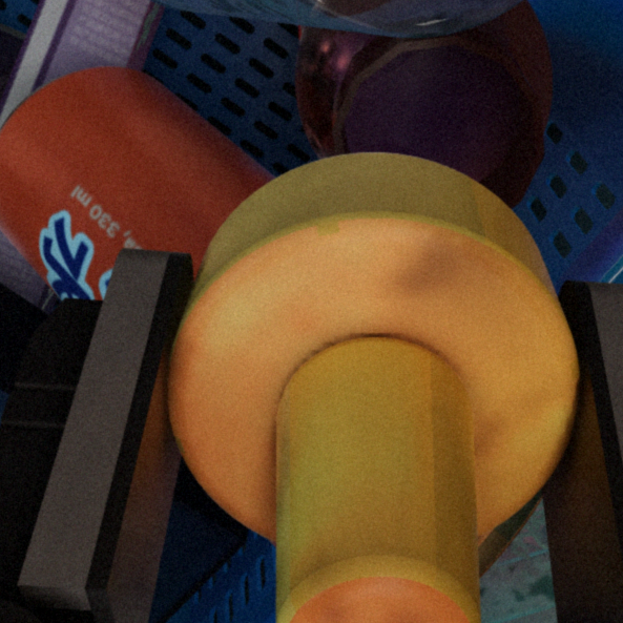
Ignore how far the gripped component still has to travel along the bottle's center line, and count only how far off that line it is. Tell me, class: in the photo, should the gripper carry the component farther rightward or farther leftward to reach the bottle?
It should carry it farther rightward.
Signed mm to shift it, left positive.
-12.3 mm
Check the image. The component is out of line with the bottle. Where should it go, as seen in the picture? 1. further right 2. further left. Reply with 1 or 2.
1
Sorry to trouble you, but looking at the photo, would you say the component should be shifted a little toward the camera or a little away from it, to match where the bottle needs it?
toward
